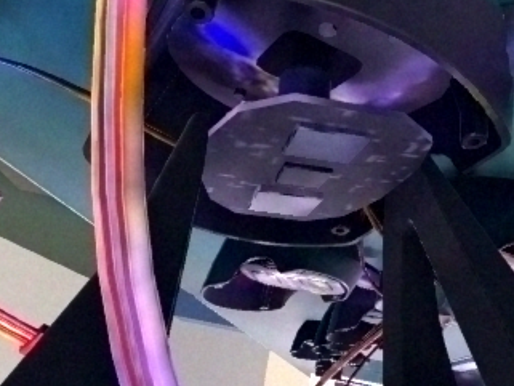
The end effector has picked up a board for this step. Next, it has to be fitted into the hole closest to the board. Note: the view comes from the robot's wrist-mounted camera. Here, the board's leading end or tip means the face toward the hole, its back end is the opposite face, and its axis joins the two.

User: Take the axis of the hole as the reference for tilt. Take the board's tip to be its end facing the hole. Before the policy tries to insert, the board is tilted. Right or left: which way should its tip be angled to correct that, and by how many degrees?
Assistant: Right, 7 degrees

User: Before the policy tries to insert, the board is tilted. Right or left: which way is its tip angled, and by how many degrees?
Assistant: Left, 7 degrees
